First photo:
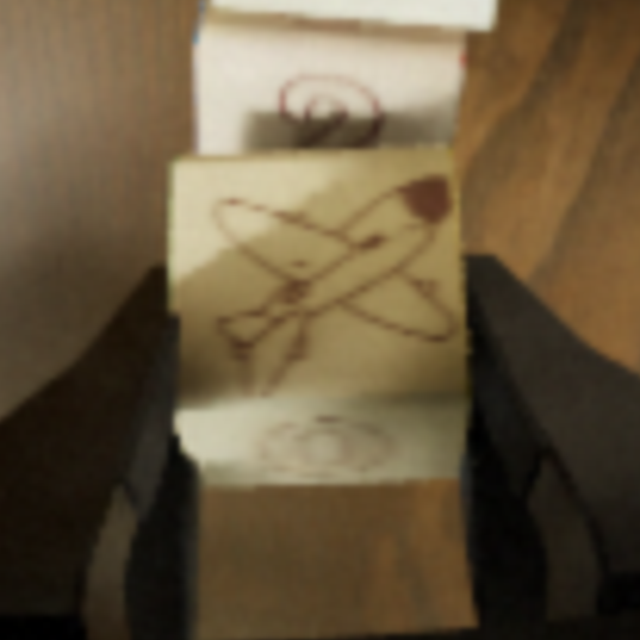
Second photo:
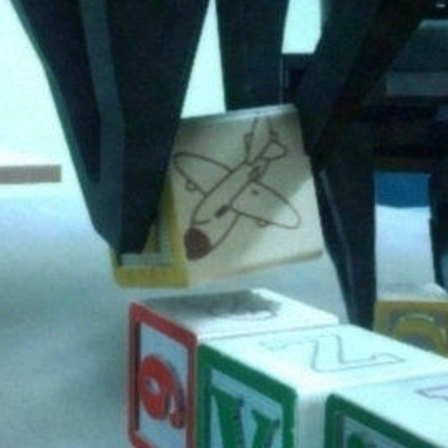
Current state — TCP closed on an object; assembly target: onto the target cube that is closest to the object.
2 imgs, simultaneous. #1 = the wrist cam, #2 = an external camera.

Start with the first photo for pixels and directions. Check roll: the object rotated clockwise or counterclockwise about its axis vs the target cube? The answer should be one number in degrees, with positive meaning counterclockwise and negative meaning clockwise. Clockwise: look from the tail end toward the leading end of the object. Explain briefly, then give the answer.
Across its leading end, its midline runs from [187, 208] to [449, 199]
Matched to the target cube, that would run from [186, 204] to [448, 203]
So it's rolled about 4° counterclockwise
So: +4

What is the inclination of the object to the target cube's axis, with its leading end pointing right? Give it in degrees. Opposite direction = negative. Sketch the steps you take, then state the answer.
Leading end at [318, 204]
20 mm back along its center line: [322, 365]
If it were straight, that would be at [302, 350]
The difference has a component of 21.4 px right
At about 9.18 px/mm, that's 21.4 / 9.18 = 2.3 mm
Its tail end leans asin(2.3 / 20) = 7° that way, so its leading end points left
So: -7

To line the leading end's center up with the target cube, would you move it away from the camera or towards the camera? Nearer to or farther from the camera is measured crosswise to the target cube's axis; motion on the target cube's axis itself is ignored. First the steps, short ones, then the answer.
The first photo: leading end at [318, 204], target cube at [325, 137]
The second photo: leading end at [217, 274], target cube at [231, 306]
Let g be the gap along the axis, d the offset away from the first photo's camera, and s the offset to the right in the first photo
s ≈ 0.0 mm
In the first photo it looks 7.9 mm out along the axis: 0.78 g + 0.63 d = 7.9
In the second photo it looks 6.3 mm out along the axis: 0.98 g + 0.19 d - 0.1 s = 6.3
Solving: g = 5.3 mm, d = 6.0 mm
So: towards

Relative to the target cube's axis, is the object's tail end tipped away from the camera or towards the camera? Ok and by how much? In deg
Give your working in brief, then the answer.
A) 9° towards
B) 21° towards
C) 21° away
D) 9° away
Leading end at [318, 204]
20 mm back along its center line: [322, 365]
If it were straight, that would be at [302, 350]
The difference has a component of 15.5 px away from the camera
At about 4.65 px/mm, that's 15.5 / 4.65 = 3.3 mm
Its tail end leans asin(3.3 / 20) = 9° that way, so its leading end points towards the camera
So: D
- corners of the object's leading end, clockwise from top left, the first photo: [172, 147], [452, 137], [445, 253], [200, 261]
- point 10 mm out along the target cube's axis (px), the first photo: [317, 206]
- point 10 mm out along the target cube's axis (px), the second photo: [232, 254]
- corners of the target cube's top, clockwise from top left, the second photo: [128, 298], [261, 286], [342, 316], [193, 331]
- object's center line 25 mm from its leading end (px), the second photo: [196, 147]
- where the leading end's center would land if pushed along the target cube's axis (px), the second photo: [216, 300]
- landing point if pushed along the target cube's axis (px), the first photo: [321, 169]
